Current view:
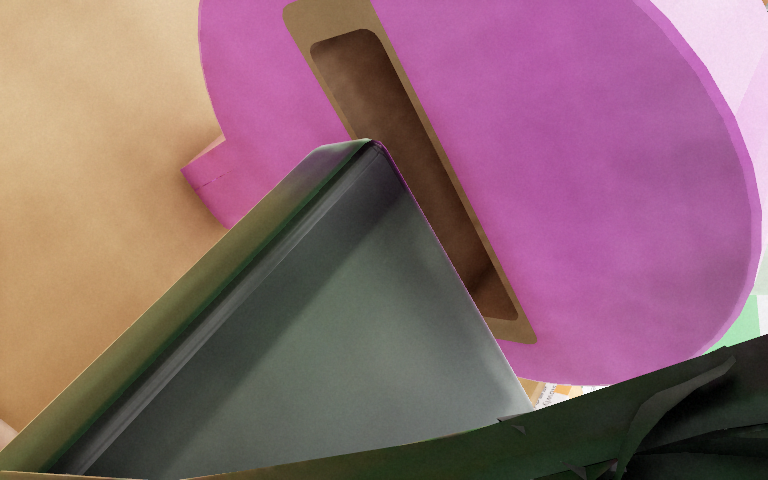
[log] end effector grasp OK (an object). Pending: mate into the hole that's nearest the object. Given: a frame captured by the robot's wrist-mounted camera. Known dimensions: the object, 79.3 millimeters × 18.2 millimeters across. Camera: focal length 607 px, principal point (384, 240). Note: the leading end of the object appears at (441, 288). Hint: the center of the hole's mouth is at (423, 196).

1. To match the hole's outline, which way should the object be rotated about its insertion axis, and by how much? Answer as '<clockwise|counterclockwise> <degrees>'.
clockwise 2

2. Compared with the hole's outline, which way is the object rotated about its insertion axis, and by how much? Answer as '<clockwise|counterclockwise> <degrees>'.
counterclockwise 2

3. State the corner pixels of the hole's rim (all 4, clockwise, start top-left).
(304, 45), (372, 25), (522, 322), (457, 312)

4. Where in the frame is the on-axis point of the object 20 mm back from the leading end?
(390, 360)

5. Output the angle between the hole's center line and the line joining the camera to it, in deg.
54 degrees

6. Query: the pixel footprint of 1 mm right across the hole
4.3

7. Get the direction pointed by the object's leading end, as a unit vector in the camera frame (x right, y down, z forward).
[0.55, -0.66, 0.52]

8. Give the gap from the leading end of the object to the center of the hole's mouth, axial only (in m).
0.0174 m

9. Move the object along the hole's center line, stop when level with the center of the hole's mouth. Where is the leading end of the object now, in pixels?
(478, 234)

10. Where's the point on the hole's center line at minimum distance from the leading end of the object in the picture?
(382, 248)
